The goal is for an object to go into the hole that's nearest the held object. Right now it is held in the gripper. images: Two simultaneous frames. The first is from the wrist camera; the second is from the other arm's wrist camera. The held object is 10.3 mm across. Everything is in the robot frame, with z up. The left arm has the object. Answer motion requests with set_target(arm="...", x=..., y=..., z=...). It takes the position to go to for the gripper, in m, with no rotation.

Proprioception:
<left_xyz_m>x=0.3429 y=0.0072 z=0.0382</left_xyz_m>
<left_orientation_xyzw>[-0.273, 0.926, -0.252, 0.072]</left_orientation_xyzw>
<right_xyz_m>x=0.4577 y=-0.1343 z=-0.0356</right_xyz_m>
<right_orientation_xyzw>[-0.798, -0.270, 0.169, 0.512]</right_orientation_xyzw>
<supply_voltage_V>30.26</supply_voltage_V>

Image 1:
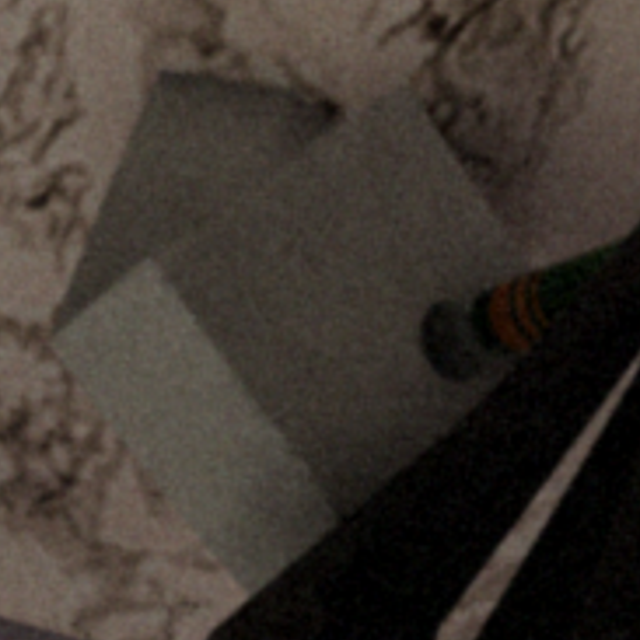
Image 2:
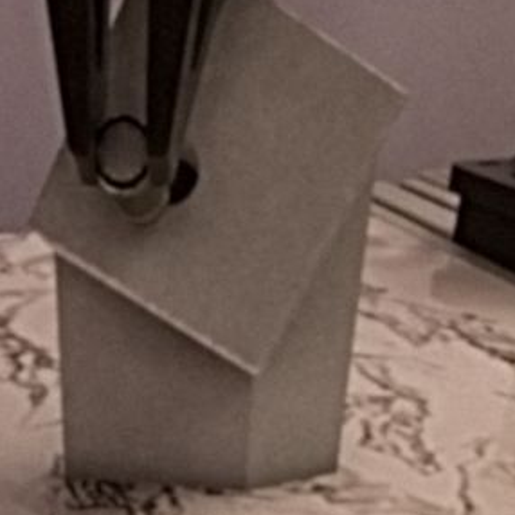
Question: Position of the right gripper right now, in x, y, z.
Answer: x=0.4577 y=-0.1343 z=-0.0356
